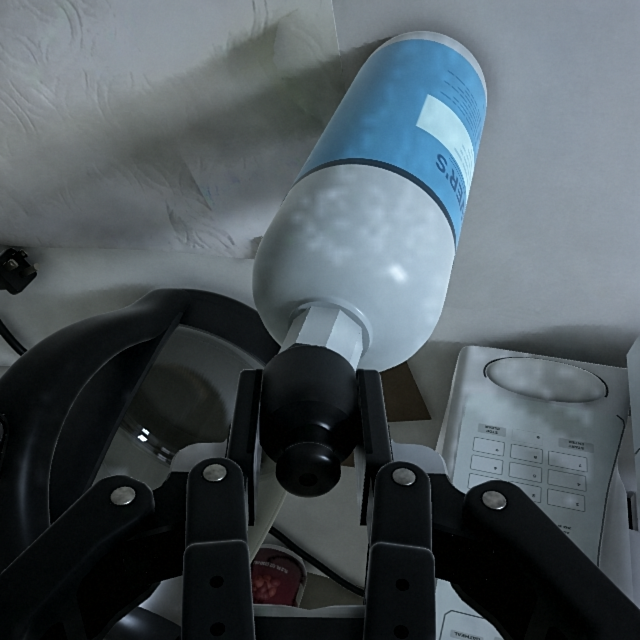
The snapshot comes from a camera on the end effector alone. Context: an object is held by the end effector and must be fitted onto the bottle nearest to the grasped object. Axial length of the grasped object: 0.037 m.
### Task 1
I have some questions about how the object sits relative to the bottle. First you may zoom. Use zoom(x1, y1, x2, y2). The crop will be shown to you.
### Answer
zoom(170, 310, 410, 550)
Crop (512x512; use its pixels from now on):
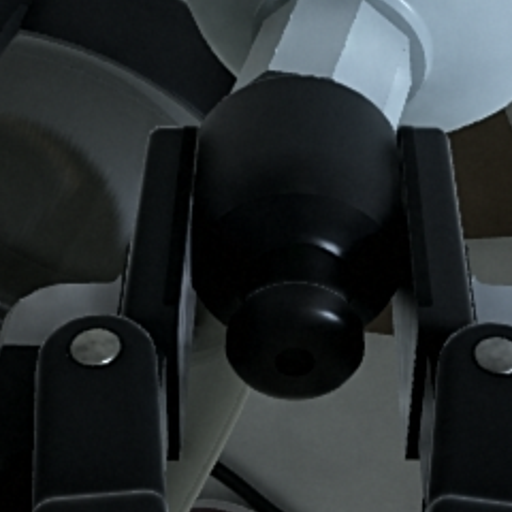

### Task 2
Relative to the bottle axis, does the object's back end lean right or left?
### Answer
Right

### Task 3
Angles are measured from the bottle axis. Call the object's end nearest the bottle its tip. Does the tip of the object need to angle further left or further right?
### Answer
Further right

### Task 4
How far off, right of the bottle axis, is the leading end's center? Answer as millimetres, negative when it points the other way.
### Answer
0

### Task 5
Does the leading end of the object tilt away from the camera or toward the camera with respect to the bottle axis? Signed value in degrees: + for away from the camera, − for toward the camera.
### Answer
13.6

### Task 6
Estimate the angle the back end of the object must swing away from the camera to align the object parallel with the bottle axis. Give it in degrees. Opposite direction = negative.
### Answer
13.6

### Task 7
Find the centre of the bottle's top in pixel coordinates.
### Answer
(306, 130)

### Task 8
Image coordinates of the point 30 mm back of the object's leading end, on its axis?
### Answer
(295, 319)

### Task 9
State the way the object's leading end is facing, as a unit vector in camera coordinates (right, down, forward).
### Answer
[-0.01, -0.54, 0.84]

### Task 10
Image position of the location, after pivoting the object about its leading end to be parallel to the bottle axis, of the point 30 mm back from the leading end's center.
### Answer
(224, 339)

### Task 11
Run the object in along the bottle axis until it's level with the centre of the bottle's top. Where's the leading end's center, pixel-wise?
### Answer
(306, 131)
